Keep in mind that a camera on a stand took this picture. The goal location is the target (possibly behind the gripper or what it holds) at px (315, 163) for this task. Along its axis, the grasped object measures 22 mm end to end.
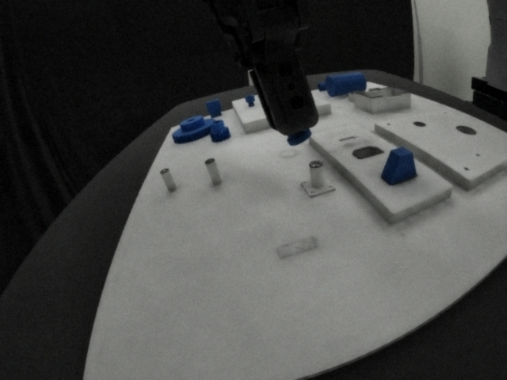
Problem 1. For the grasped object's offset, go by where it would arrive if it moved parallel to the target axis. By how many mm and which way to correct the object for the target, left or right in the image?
7.1 mm right
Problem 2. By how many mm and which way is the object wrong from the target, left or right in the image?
7.1 mm left
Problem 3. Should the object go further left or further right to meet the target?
right
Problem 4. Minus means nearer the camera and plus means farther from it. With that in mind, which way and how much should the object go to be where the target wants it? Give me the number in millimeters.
+2.4 mm
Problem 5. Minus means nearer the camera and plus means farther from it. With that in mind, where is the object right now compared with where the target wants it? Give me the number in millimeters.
-2.4 mm
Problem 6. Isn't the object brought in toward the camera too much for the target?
Yes
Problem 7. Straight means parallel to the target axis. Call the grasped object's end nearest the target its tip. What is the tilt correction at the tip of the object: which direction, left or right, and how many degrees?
Left, 21°
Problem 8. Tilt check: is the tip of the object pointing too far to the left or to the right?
right
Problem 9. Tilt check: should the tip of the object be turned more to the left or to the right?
left
